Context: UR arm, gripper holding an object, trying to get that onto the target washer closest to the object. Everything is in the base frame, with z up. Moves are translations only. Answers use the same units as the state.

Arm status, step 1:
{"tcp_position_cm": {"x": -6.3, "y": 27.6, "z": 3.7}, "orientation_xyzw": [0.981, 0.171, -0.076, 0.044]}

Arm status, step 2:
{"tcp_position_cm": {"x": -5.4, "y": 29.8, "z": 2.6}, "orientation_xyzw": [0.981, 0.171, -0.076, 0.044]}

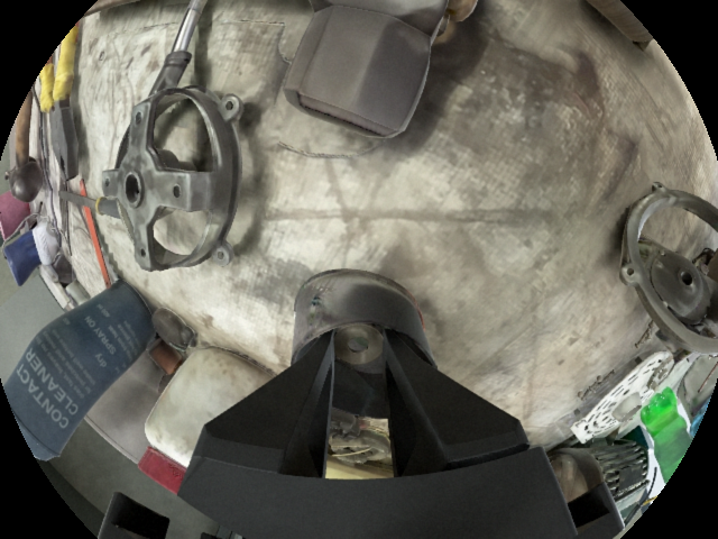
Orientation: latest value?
[0.981, 0.171, -0.076, 0.044]

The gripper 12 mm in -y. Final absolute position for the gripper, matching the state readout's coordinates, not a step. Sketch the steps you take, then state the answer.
Now at {"x": -5.4, "y": 29.8, "z": 2.6}
Move by {"x": 0.0, "y": -1.2, "z": 0.0}
x: -5.4 + 0.0 = -5.4
y: 29.8 - 1.2 = 28.6
z: 2.6 + 0.0 = 2.6
So: {"x": -5.4, "y": 28.6, "z": 2.6}

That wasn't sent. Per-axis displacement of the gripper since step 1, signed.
{"x": 0.9, "y": 2.2, "z": -1.1}

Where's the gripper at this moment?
{"x": -5.4, "y": 29.8, "z": 2.6}
